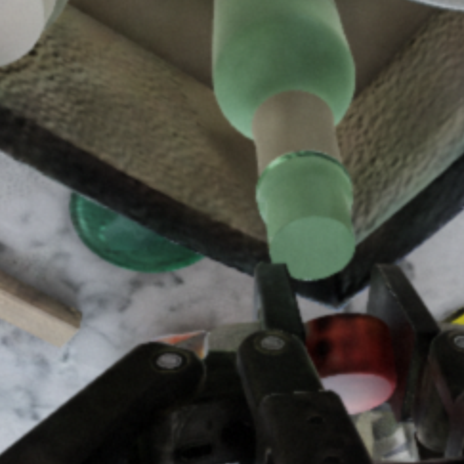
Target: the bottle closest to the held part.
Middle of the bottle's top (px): (312, 249)
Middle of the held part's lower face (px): (336, 340)
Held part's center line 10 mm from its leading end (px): (341, 381)
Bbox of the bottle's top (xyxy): [269, 215, 355, 280]
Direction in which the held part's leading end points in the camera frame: [-0.03, -0.80, 0.60]
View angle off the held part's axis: 60.7°
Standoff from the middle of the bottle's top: 30 mm
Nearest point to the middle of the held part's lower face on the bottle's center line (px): (325, 342)
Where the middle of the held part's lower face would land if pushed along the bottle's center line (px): (322, 247)
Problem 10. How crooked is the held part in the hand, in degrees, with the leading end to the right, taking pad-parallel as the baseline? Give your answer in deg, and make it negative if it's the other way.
-1.0
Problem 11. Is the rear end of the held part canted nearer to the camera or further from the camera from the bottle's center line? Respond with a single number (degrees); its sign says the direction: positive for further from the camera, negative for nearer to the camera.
10.7
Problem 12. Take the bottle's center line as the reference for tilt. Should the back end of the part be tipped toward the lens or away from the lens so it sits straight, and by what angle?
Toward the lens, 10.7°
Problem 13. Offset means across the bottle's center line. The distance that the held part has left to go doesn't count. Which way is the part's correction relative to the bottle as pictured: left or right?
Left
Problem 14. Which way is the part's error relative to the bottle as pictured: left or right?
Right
